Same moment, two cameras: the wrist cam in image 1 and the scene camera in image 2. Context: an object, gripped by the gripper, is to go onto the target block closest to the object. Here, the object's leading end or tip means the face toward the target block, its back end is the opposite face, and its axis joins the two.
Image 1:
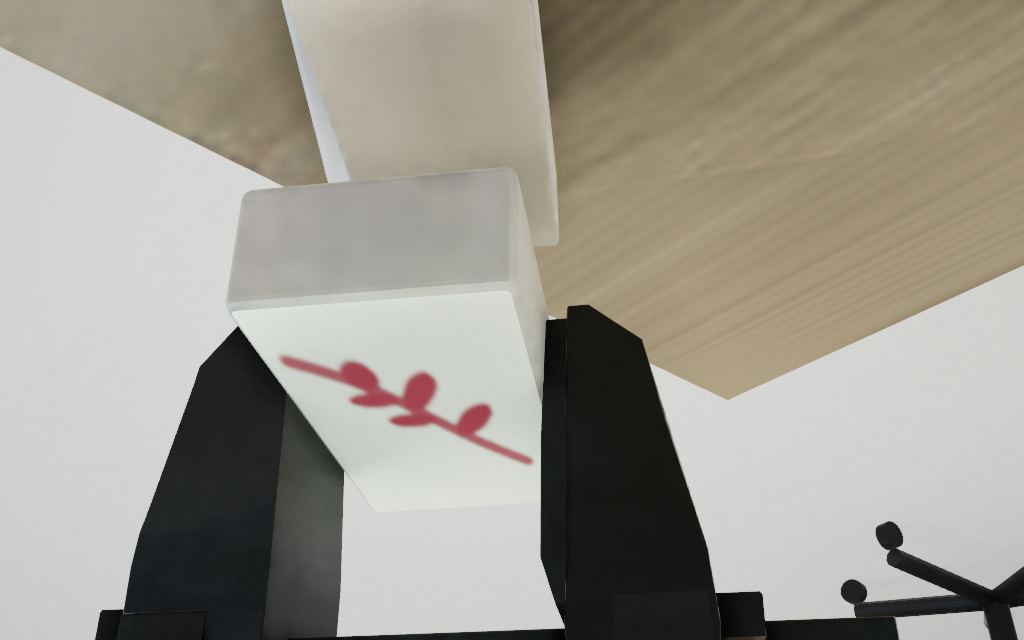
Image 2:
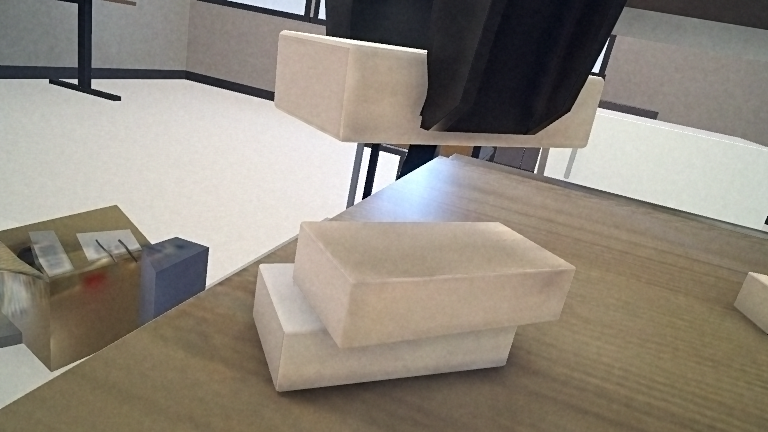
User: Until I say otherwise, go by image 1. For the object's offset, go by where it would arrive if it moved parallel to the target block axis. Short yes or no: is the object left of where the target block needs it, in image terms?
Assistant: No

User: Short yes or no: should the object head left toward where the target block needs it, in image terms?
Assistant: Yes

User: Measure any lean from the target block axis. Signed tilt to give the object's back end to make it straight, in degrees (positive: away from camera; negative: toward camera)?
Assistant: -3°

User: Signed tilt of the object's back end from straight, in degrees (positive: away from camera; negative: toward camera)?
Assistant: +3°

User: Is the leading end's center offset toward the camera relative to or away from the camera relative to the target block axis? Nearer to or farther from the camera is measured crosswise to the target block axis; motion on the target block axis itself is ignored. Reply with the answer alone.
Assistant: away

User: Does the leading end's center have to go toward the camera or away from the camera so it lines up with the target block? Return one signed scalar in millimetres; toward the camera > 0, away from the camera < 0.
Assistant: +8
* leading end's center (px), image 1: [433, 317]
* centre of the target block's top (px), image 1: [436, 123]
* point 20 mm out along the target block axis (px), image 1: [431, 241]
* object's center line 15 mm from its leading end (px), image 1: [428, 423]
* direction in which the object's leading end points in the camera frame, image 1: [0.00, -0.87, 0.50]
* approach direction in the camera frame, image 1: [-0.01, -0.84, 0.54]
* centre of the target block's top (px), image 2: [442, 244]
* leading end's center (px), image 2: [435, 129]
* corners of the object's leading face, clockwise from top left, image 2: [272, 108], [496, 121], [588, 150], [334, 143]
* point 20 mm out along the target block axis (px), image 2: [462, 161]
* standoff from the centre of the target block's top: 26 mm
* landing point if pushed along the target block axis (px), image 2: [410, 243]
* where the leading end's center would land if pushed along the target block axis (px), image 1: [439, 164]

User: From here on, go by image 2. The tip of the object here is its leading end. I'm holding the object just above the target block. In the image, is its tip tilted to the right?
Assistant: Yes
